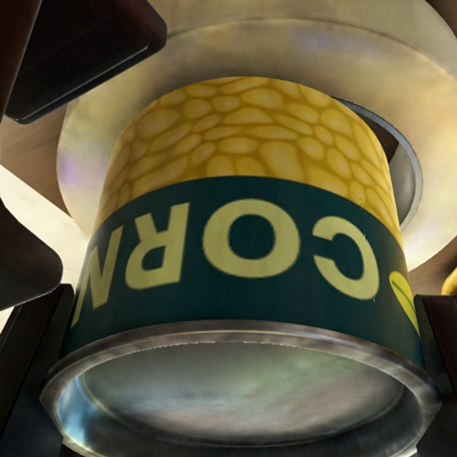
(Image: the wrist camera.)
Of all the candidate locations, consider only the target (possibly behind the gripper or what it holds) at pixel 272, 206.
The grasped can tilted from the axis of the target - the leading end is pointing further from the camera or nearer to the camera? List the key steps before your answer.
If it were straight, the grasped can would be seen about 50° from end-on
It's seen about 45° from end-on
Its back end leans 50 - 45 = 5° nearer to the camera, so its leading end points further from the camera
Final answer: Further
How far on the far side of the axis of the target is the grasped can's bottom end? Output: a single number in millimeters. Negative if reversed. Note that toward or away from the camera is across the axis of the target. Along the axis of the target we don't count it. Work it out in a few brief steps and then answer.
Leading end at (249, 194), target at (272, 206)
Gap along the axis ≈ 12.7 mm
Pushed straight in, it lands at (249, 154)
Its miss has a component of 51.9 px nearer to the camera
Scale that way ≈ 2.58 px/mm
Offset = 51.9 / 2.58 = 20.1 mm
Final answer: -20.1
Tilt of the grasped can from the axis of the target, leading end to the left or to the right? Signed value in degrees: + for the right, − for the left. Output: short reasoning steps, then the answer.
Leading end at (249, 194)
50 mm back along its center line: (242, 398)
If it were straight, that would be at (248, 406)
The difference has a component of 5.0 px to the left
At about 5.58 px/mm, that's 5.0 / 5.58 = 0.9 mm
Its back end leans asin(0.9 / 50) = 1° that way, so its leading end points to the right
Final answer: 1
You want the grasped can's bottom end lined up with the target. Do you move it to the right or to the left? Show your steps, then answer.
Leading end at (249, 194), target at (272, 206)
Gap along the axis ≈ 12.7 mm
Pushed straight in, it lands at (249, 154)
Its miss has a component of 22.3 px to the left
Scale that way ≈ 3.87 px/mm
Offset = 22.3 / 3.87 = 5.8 mm
Final answer: Right
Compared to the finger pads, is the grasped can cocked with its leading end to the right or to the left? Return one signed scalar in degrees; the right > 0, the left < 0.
0
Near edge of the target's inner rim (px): (274, 94)
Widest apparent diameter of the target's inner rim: 286 px
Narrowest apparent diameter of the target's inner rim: 183 px
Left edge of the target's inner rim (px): (132, 207)
